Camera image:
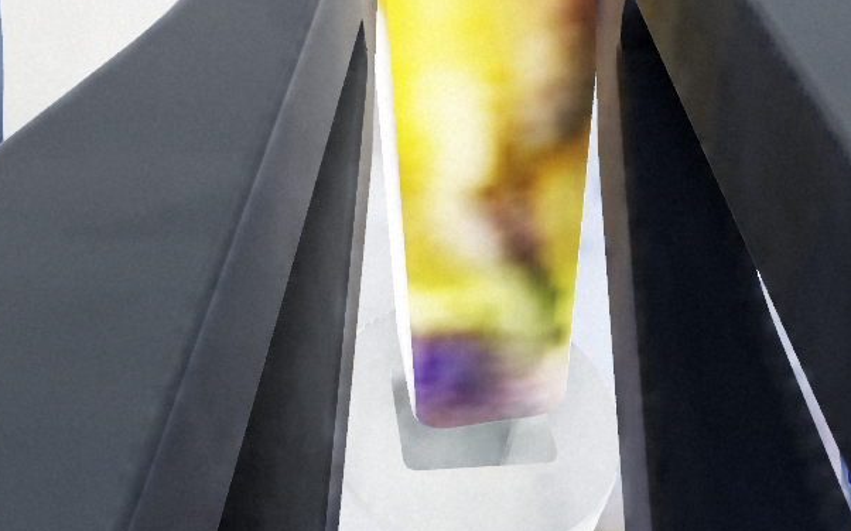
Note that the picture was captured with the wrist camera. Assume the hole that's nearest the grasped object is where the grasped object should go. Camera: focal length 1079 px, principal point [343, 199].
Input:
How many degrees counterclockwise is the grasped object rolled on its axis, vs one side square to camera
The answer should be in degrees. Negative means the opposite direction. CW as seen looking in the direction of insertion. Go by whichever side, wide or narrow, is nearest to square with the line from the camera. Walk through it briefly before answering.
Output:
Across its leading end, its midline runs from [413, 388] to [544, 369]
Square to the camera, that would run from [412, 377] to [546, 380]
So it's rolled about 11° counterclockwise
=> 11
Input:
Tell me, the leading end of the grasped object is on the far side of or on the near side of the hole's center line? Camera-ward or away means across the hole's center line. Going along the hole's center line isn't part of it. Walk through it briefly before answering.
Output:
Leading end at [479, 379], hole at [471, 413]
Gap along the axis ≈ 10.7 mm
Pushed straight in, it lands at [467, 427]
Its miss has a component of 14.7 px to the near side
Scale that way ≈ 6.48 px/mm
Offset = 14.7 / 6.48 = 2.3 mm
=> Near side
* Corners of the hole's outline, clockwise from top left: [388, 366], [532, 359], [560, 462], [404, 471]
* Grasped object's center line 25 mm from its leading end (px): [479, 239]
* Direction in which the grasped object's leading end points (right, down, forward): [0.09, 0.71, 0.70]
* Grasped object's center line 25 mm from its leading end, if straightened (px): [512, 241]
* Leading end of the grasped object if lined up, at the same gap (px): [483, 364]
